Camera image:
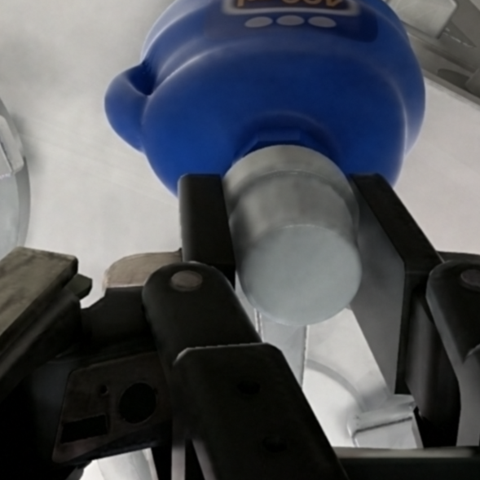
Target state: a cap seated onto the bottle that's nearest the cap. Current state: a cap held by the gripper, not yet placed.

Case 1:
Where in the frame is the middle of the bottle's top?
(281, 186)
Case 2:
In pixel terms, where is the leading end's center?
(282, 207)
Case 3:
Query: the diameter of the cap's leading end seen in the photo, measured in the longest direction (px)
140 px
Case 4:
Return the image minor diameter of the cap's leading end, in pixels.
124 px
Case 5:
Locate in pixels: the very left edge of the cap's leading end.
(212, 209)
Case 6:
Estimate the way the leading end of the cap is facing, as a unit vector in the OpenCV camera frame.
[0.05, -0.33, 0.94]
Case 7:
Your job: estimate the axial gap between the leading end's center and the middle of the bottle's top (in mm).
10.4 mm
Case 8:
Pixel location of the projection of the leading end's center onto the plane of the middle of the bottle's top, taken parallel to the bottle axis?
(282, 186)
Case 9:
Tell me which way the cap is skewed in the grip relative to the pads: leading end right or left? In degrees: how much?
right, 2 deg
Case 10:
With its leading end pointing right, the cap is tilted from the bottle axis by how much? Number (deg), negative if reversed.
-7
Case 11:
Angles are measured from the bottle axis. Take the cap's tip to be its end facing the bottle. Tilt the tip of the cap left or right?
Right
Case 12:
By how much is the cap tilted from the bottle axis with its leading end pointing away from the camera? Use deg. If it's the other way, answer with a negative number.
-3
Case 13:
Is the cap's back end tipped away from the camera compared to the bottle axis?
yes
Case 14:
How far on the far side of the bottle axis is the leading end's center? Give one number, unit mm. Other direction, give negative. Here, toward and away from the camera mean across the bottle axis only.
-0.1
